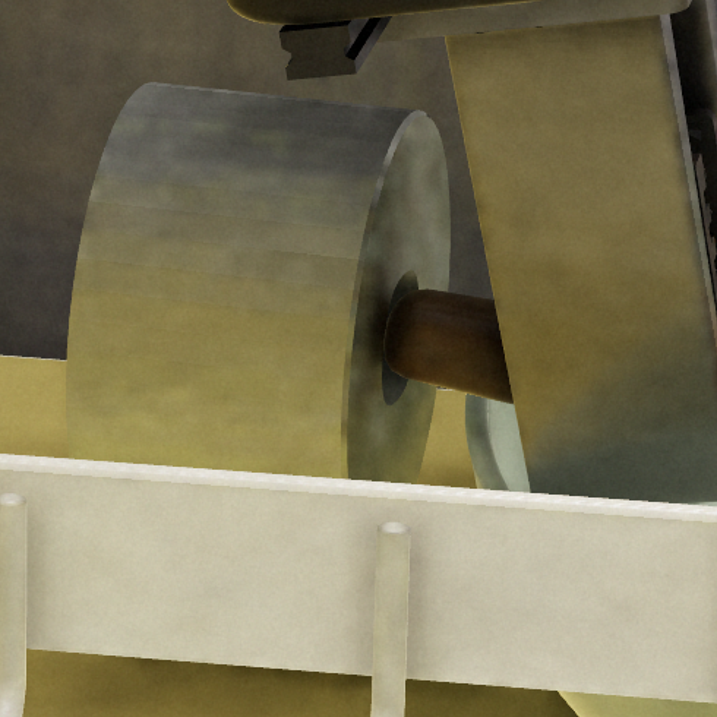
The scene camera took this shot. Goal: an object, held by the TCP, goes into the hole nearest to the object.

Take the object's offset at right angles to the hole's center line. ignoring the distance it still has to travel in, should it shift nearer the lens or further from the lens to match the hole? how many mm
further from the lens, 10 mm
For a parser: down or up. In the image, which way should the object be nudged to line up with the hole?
down
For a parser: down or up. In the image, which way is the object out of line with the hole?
up
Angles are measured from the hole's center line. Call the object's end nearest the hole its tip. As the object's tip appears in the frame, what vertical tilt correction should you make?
Tip tilted down
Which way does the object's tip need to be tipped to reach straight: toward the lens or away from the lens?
Away from the lens, by 3°.
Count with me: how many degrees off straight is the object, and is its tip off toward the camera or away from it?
3 degrees, toward the camera.
